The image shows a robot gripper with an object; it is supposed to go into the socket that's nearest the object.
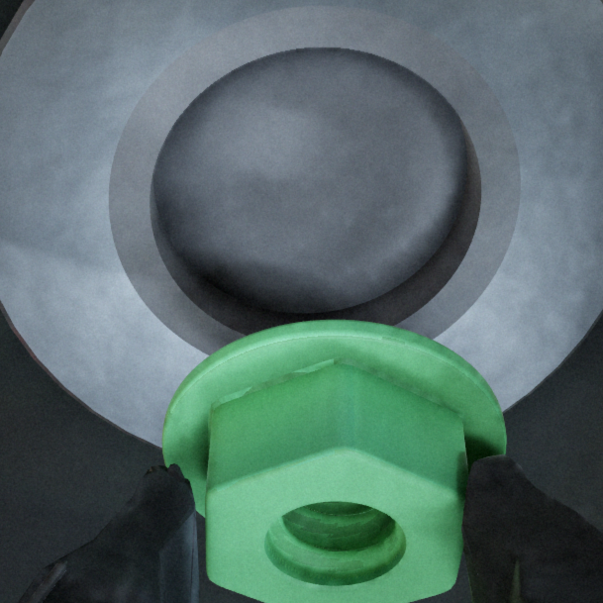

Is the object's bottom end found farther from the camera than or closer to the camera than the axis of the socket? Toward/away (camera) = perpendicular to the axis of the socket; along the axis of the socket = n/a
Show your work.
Leading end at (333, 437), socket at (317, 206)
Gap along the axis ≈ 22.1 mm
Pushed straight in, it lands at (314, 320)
Its miss has a component of 111.7 px farther from the camera
Scale that way ≈ 7.44 px/mm
Offset = 111.7 / 7.44 = 15.0 mm
=> farther

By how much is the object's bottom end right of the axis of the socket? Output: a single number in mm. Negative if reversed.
-2.6

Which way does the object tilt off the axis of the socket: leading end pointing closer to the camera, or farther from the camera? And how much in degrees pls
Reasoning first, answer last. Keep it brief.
If it were straight, the object would be seen about 39° from end-on
It's seen about 51° from end-on
Its back end leans 51 - 39 = 12° farther from the camera, so its leading end points closer to the camera
=> 12° closer

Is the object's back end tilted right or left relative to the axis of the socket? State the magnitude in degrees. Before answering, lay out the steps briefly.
Leading end at (333, 437)
10 mm back along its center line: (334, 522)
If it were straight, that would be at (344, 506)
The difference has a component of 12.5 px left
At about 10.7 px/mm, that's 12.5 / 10.7 = 1.2 mm
Its back end leans asin(1.2 / 10) = 7° that way, so its leading end points right
=> 7° left
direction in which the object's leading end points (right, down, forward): [0.01, -0.60, 0.80]
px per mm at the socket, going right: 8.8
